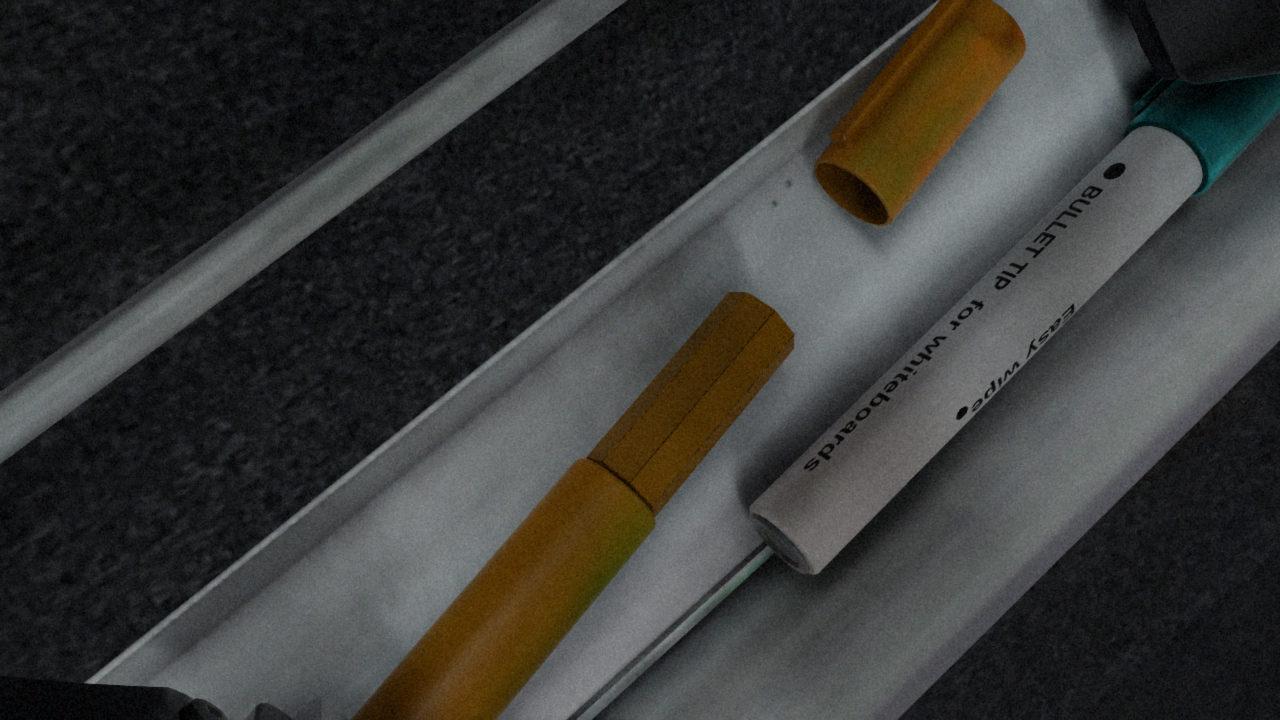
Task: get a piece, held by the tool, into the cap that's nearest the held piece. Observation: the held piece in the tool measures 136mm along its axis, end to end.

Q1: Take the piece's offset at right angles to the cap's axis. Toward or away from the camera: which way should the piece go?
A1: Away from the camera
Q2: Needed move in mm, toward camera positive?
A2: -3 mm
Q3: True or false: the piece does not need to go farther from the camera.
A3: False
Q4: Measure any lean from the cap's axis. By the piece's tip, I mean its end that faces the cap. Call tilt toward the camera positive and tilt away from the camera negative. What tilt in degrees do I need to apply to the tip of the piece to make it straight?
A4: +9°
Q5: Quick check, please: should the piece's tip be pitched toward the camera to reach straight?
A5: Yes
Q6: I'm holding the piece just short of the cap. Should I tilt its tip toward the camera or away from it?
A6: Toward the camera.
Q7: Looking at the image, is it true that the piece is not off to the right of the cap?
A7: No
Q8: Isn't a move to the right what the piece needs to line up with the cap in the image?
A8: No
